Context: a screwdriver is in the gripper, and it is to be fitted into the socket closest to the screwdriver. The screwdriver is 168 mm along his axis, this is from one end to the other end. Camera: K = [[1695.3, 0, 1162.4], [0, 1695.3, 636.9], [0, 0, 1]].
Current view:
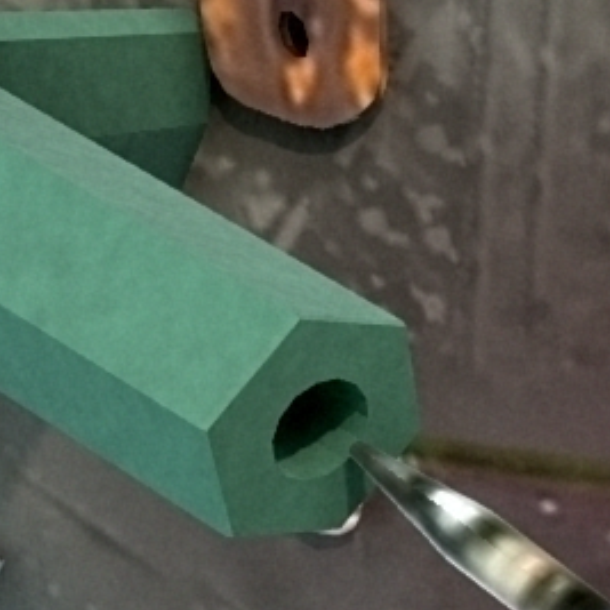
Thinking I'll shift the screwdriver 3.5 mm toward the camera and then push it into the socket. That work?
No. Swing the screwdriver's tail end 5.2 degrees up in the image, pivoting on its leading end. Then make that move, and guide it straight in.
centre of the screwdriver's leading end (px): [356, 448]
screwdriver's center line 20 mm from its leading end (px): [518, 573]
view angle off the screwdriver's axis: 51.0 degrees
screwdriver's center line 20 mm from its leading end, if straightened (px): [533, 555]
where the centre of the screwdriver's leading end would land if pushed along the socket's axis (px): [347, 442]
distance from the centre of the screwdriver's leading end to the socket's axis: 3.5 mm
